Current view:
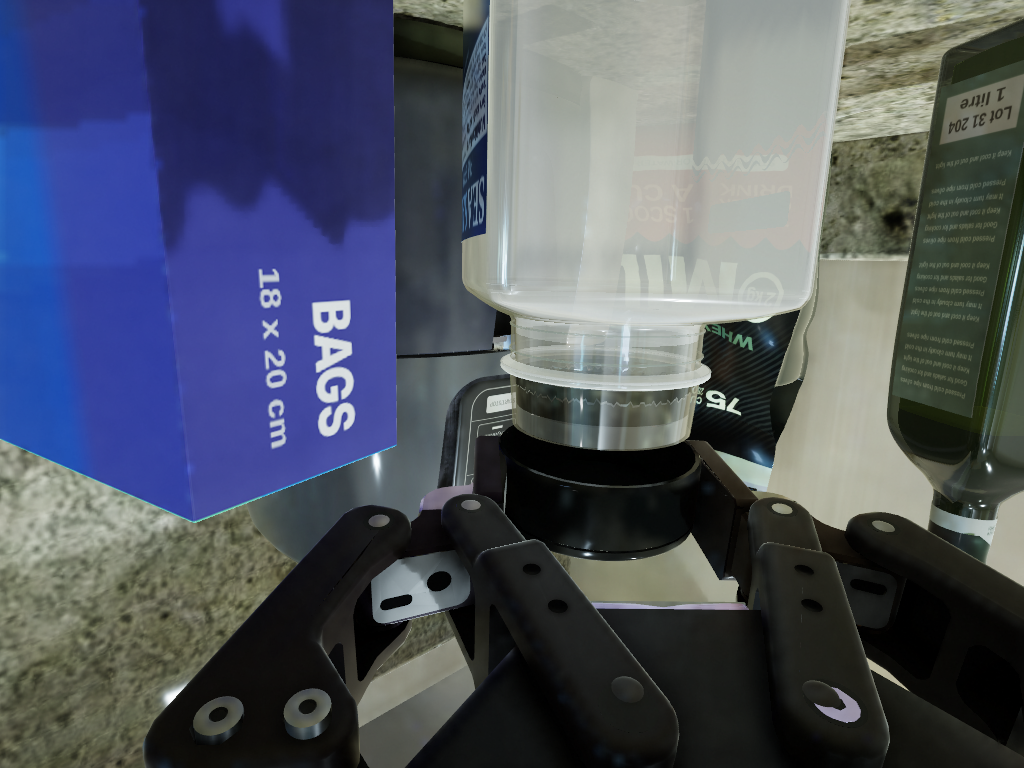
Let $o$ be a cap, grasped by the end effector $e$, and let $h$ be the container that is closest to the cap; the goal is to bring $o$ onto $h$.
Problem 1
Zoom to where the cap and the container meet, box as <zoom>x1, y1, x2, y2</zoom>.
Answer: <zoom>400, 290, 730, 620</zoom>
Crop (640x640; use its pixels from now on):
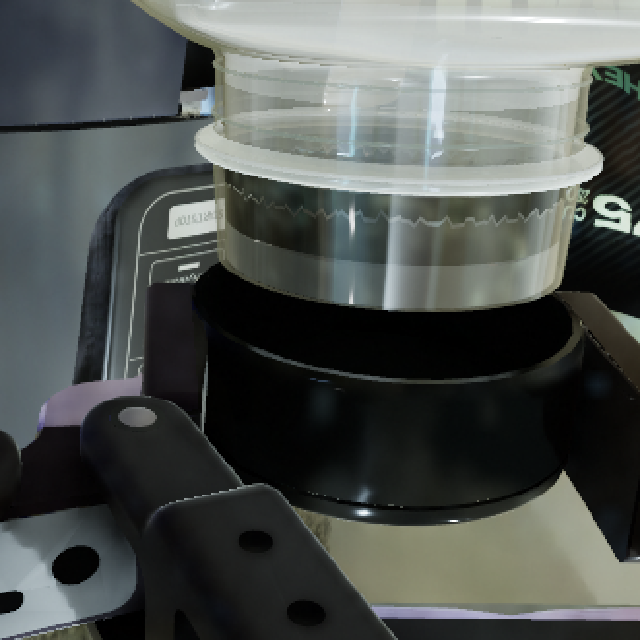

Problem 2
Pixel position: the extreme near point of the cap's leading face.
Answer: [377, 382]

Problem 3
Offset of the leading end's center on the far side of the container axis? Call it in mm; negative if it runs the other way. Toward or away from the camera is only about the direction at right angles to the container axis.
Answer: -3.9

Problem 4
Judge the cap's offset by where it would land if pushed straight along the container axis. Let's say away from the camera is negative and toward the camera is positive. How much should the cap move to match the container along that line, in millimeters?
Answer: -3.9 mm

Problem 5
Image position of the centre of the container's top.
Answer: [387, 258]

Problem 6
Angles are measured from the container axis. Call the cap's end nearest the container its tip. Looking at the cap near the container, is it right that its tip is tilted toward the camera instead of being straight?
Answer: Yes

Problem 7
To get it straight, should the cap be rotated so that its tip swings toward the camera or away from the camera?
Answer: Away from the camera

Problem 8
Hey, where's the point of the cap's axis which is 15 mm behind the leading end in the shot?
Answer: [374, 397]

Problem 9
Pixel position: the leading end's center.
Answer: [382, 300]

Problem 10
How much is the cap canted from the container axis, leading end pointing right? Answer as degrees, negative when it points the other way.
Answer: 1

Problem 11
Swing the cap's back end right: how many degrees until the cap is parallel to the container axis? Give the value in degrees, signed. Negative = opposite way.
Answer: 1

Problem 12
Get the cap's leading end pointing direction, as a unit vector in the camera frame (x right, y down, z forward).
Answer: [0.04, -0.96, -0.26]

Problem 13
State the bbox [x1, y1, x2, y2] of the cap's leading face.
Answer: [188, 239, 584, 385]

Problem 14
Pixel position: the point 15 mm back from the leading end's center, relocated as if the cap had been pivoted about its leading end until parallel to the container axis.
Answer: [376, 400]

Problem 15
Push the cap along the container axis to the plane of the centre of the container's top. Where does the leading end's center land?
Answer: [384, 265]
